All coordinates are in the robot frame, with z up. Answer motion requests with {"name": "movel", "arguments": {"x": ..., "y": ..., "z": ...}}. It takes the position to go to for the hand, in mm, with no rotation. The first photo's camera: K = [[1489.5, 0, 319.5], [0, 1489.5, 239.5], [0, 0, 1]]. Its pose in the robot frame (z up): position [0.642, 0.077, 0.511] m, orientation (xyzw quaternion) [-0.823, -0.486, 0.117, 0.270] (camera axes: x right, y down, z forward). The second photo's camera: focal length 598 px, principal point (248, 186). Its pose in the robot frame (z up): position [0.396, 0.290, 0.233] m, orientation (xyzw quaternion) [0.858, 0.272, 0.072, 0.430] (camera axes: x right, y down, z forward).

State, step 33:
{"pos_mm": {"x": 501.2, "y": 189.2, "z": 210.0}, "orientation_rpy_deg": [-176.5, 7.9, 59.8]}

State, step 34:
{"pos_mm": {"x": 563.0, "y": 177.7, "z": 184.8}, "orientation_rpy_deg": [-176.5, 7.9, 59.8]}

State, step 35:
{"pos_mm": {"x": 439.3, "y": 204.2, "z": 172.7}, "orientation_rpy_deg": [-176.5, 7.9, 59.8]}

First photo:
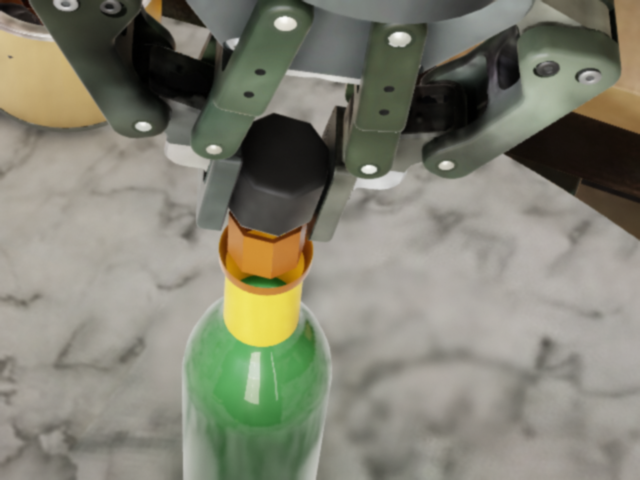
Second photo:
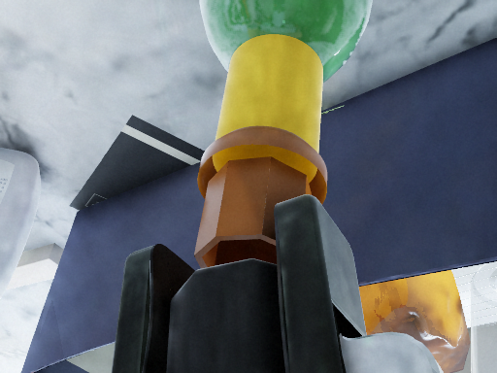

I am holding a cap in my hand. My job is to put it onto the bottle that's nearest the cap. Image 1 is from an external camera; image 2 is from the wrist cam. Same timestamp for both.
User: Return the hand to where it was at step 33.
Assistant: {"name": "movel", "arguments": {"x": 501.2, "y": 189.2, "z": 210.0}}
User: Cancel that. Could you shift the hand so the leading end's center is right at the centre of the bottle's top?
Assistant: {"name": "movel", "arguments": {"x": 439.8, "y": 204.3, "z": 166.5}}
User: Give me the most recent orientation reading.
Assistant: [-176.5, 7.9, 59.8]
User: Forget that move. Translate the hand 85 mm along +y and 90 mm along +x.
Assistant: {"name": "movel", "arguments": {"x": 529.3, "y": 289.2, "z": 172.7}}
